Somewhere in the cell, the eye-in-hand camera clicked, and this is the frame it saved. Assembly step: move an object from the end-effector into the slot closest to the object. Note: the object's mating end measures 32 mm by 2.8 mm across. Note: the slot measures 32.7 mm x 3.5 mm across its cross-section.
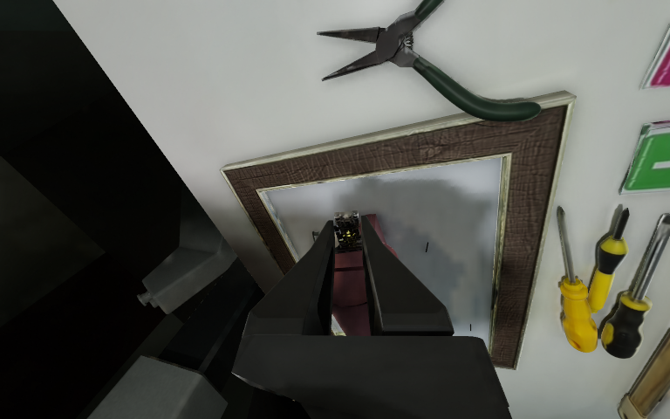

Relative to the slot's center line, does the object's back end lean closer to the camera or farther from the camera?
closer

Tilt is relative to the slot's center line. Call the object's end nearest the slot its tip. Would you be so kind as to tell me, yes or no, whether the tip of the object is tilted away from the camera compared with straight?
Yes

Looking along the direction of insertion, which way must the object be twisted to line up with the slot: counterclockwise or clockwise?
clockwise

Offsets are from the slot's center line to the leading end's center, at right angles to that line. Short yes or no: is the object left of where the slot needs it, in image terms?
No

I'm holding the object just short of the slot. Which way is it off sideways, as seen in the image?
Right.

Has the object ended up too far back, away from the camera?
Yes

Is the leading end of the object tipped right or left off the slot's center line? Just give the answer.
left

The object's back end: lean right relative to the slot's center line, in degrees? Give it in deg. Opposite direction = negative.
+3
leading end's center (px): [353, 250]
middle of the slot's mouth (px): [356, 268]
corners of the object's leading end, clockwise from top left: [331, 251], [377, 245], [377, 249], [331, 255]
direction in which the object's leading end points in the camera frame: [0.24, 0.66, 0.71]
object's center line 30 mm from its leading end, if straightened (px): [337, 215]
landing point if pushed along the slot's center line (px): [359, 262]
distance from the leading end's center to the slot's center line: 5.8 mm
